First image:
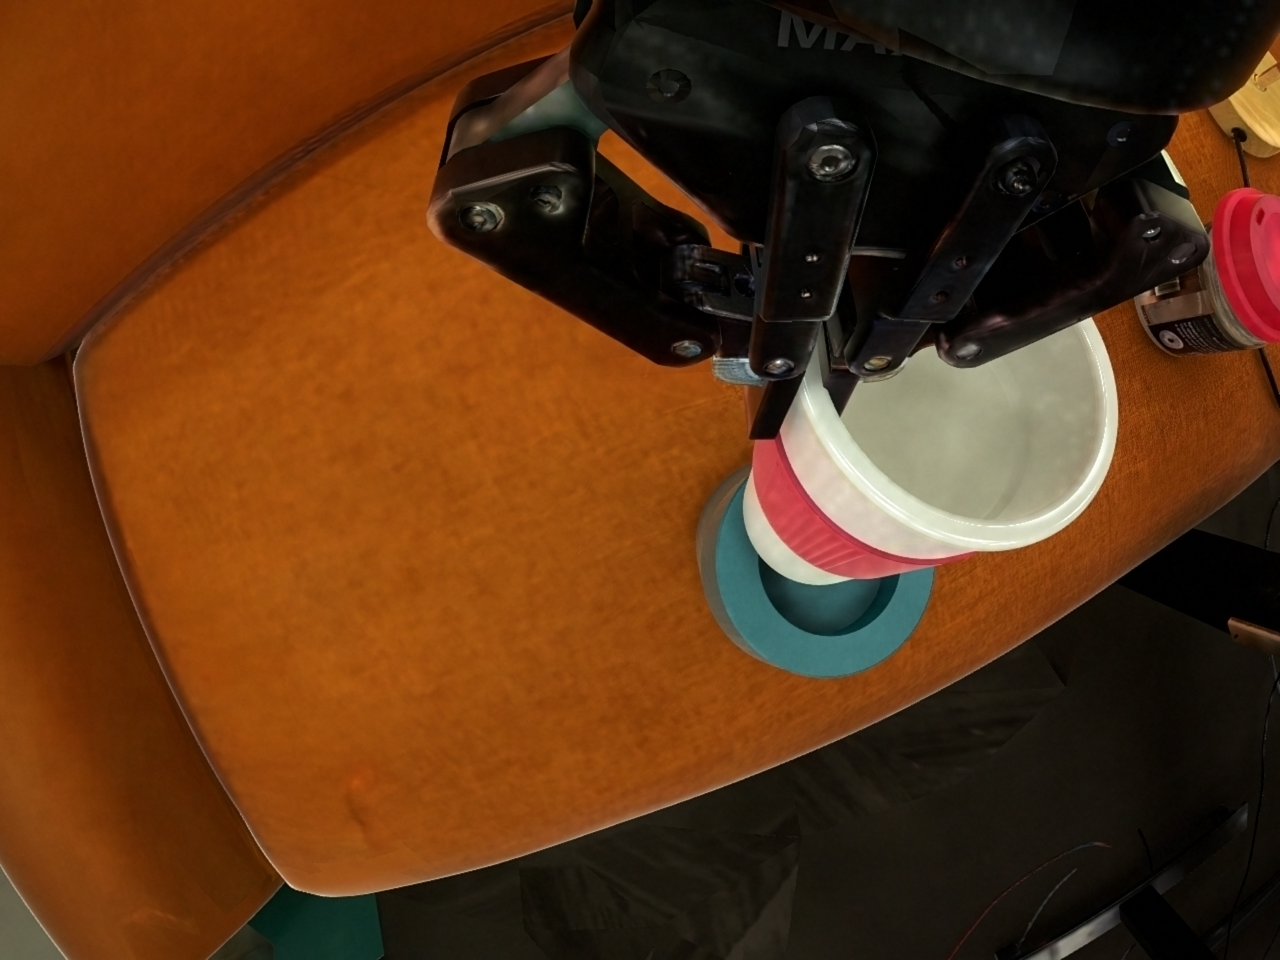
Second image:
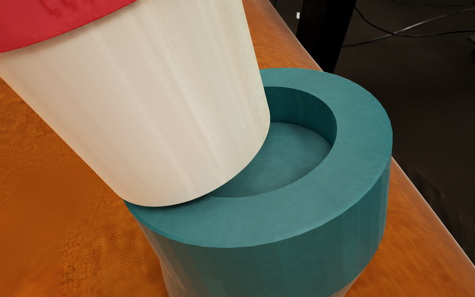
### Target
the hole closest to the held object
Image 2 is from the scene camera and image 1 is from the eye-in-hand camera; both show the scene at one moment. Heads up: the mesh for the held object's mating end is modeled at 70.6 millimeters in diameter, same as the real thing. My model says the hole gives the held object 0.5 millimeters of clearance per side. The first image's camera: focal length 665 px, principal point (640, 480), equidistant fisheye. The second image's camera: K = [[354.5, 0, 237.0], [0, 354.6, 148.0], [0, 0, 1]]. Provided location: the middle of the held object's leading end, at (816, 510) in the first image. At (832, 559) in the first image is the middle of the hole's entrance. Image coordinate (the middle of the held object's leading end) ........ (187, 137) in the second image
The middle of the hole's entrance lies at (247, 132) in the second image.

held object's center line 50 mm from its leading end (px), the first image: (847, 480)
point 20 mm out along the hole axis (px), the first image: (848, 556)
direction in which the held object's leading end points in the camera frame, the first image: [0.01, 0.27, 0.96]
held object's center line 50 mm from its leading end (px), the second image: (122, 20)
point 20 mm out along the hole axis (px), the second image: (237, 90)
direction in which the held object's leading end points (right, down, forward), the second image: [0.31, 0.69, 0.65]
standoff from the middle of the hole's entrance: 6.6 mm
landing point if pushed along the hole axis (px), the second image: (192, 149)
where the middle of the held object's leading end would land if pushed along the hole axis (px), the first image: (812, 512)
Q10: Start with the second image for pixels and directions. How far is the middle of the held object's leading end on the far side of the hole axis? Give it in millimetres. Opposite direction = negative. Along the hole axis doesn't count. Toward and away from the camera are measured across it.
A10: -0.4
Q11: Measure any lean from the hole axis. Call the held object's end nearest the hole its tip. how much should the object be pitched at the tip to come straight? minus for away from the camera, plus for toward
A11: +2°
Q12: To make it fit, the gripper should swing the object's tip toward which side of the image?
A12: Left
